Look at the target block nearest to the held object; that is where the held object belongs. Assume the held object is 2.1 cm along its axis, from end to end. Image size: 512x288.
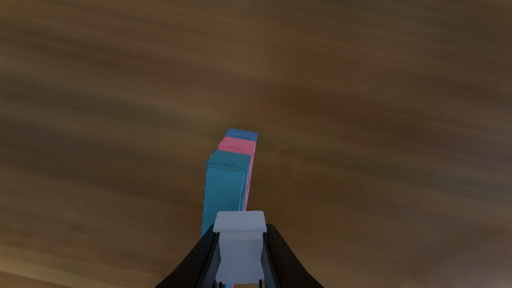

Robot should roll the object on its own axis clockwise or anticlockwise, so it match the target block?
clockwise
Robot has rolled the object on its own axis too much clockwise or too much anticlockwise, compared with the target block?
anticlockwise
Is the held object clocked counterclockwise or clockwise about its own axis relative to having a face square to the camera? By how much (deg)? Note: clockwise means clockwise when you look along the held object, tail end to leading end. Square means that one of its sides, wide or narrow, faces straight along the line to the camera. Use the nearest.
2 degrees counterclockwise
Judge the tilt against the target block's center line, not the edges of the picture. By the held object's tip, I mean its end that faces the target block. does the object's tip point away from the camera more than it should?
yes
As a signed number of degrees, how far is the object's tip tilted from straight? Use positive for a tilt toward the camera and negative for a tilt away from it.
-12°
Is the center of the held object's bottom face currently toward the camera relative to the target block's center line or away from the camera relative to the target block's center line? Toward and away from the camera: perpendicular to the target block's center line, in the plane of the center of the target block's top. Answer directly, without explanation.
away
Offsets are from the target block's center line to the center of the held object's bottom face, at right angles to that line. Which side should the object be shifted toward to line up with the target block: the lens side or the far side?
the lens side
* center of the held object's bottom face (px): (240, 232)
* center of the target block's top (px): (221, 205)
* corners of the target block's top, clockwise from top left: (206, 167), (244, 173), (235, 240), (200, 234)
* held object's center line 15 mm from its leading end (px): (240, 252)
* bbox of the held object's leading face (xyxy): [217, 210, 263, 253]
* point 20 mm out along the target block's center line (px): (210, 233)
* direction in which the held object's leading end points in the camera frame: [-0.05, -0.13, 0.99]
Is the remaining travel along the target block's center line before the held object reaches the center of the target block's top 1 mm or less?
no
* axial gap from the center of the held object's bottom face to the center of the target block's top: 10.3 mm
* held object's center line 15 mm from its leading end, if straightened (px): (235, 258)
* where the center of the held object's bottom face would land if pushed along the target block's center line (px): (243, 218)
